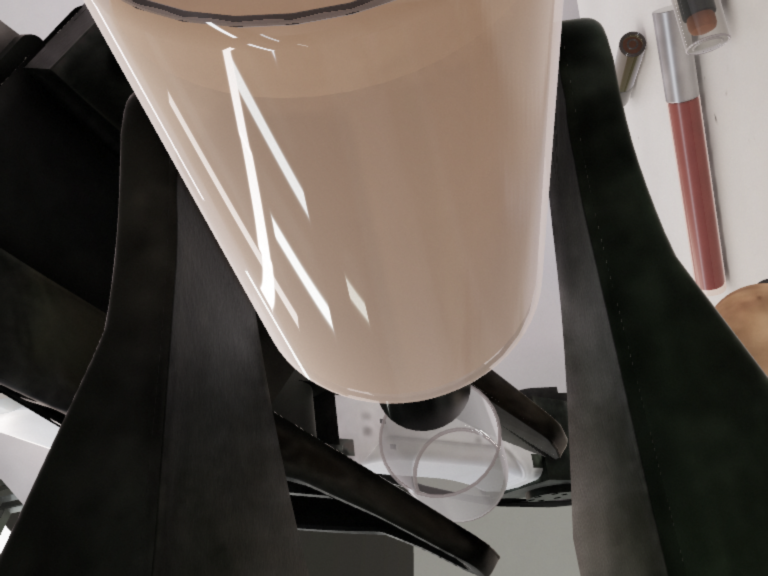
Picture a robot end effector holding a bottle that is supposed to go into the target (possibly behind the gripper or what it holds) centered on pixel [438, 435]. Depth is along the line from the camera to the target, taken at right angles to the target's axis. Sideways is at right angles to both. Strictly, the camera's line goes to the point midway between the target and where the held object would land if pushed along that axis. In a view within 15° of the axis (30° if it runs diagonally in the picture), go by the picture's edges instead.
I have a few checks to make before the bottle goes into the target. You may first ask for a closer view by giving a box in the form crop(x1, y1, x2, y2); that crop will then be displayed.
crop(260, 146, 690, 576)
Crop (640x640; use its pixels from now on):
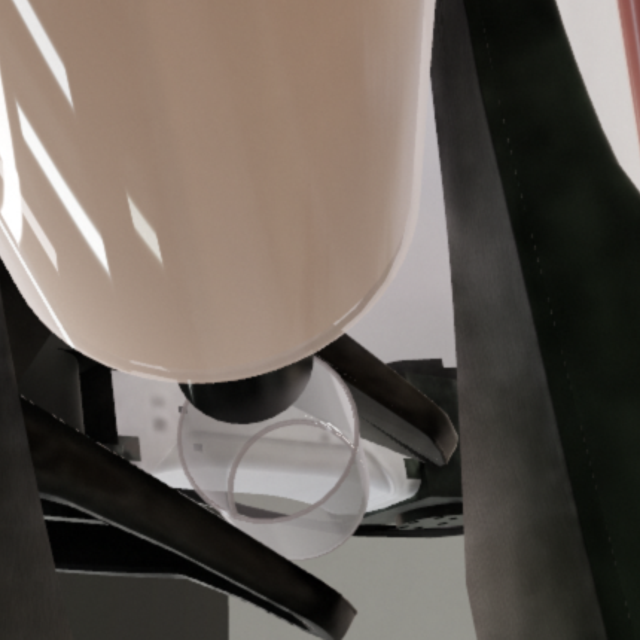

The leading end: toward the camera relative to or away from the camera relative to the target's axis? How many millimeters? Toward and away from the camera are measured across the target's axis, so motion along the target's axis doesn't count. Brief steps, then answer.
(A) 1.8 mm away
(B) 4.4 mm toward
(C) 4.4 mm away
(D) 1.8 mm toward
Leading end at (244, 362), target at (266, 430)
Gap along the axis ≈ 11.2 mm
Pushed straight in, it lands at (260, 395)
Its miss has a component of 33.9 px away from the camera
Scale that way ≈ 7.66 px/mm
Offset = 33.9 / 7.66 = 4.4 mm
Answer: C

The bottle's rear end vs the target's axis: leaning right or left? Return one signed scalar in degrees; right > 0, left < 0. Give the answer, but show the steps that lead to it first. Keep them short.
Leading end at (244, 362)
50 mm back along its center line: (190, 119)
If it were straight, that would be at (130, 139)
The difference has a component of 62.9 px right
At about 12.36 px/mm, that's 62.9 / 12.36 = 5.1 mm
Its rear end leans asin(5.1 / 50) = 6° that way, so its leading end points left
Answer: 6
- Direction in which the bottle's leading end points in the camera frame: [0.13, 0.50, 0.86]
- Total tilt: 6 degrees
